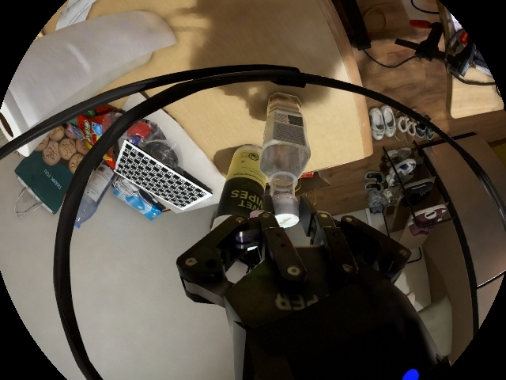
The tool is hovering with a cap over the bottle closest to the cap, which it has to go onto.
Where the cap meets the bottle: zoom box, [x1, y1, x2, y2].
[240, 150, 340, 250]
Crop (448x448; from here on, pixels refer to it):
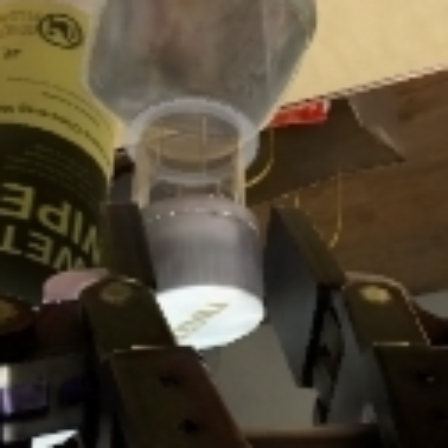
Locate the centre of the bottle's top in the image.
(188, 209)
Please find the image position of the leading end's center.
(187, 236)
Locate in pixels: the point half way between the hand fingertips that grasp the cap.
(198, 247)
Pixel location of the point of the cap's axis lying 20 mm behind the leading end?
(196, 314)
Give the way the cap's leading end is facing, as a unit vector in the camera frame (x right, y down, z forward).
[0.00, -0.79, 0.61]
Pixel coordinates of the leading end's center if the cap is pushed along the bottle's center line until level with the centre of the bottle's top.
(189, 208)
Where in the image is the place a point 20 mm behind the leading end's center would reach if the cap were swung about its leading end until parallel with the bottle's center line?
(183, 312)
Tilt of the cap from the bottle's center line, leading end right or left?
Left
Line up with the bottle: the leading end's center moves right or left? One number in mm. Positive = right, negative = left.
0.0
